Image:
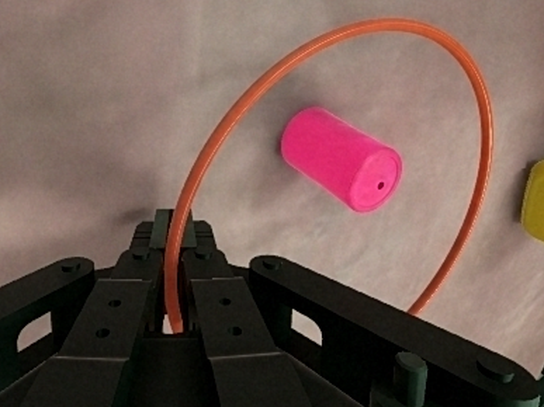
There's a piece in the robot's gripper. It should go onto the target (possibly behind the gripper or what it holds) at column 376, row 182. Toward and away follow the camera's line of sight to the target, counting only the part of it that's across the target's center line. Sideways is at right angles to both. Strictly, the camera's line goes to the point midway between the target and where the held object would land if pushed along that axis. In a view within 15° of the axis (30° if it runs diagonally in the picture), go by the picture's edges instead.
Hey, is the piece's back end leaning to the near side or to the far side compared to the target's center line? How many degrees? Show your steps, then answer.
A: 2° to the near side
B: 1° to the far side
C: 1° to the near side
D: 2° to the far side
Leading end at (350, 225)
10 mm back along its center line: (372, 240)
If it were straight, that would be at (372, 241)
The difference has a component of 0.5 px to the near side
At about 1.67 px/mm, that's 0.5 / 1.67 = 0.3 mm
Its back end leans asin(0.3 / 10) = 2° that way, so its leading end points to the far side
Final answer: A

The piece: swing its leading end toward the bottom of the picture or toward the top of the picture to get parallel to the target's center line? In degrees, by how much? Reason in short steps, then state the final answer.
Leading end at (350, 225)
10 mm back along its center line: (372, 240)
If it were straight, that would be at (372, 241)
The difference has a component of 1.4 px toward the top of the picture
At about 2.93 px/mm, that's 1.4 / 2.93 = 0.5 mm
Its back end leans asin(0.5 / 10) = 3° that way, so its leading end points toward the bottom of the picture
Final answer: up, 3°

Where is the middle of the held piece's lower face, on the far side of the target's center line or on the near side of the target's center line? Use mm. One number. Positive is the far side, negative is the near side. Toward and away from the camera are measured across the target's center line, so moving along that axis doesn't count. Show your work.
Leading end at (350, 225), target at (376, 182)
Gap along the axis ≈ 6.1 mm
Pushed straight on, it lands at (337, 216)
Its miss has a component of 11.6 px to the near side
Scale that way ≈ 1.63 px/mm
Offset = 11.6 / 1.63 = 7.1 mm
Final answer: -7.1
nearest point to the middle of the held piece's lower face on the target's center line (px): (389, 189)
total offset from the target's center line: 20.2 mm
